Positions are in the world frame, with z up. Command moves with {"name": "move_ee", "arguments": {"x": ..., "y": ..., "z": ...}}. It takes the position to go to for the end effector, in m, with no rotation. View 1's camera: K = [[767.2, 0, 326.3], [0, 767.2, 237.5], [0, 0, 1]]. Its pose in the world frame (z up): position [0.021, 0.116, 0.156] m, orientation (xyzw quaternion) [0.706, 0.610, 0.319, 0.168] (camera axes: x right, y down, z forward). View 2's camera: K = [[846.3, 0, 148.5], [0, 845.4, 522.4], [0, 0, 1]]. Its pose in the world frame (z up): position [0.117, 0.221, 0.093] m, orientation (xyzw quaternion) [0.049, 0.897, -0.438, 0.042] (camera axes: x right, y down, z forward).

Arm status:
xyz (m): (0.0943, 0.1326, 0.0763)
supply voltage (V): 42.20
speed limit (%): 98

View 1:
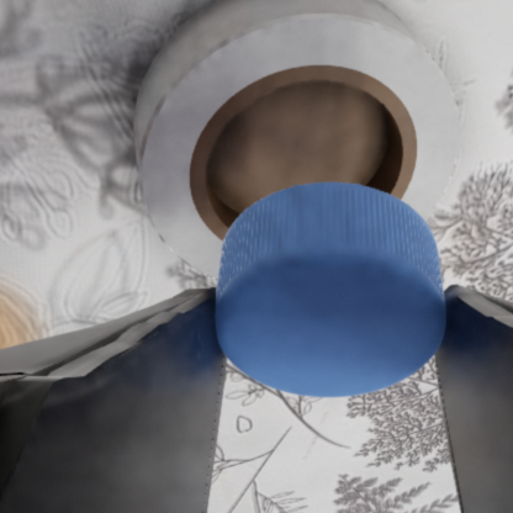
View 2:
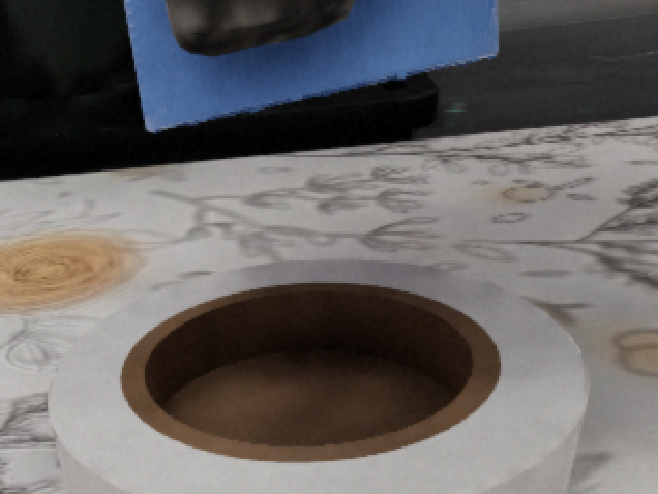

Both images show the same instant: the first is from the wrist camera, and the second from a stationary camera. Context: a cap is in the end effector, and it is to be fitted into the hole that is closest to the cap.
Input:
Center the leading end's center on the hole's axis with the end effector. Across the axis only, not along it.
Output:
{"name": "move_ee", "arguments": {"x": 0.0960, "y": 0.1351, "z": 0.0763}}
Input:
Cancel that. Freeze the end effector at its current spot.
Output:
{"name": "move_ee", "arguments": {"x": 0.0943, "y": 0.1326, "z": 0.0763}}
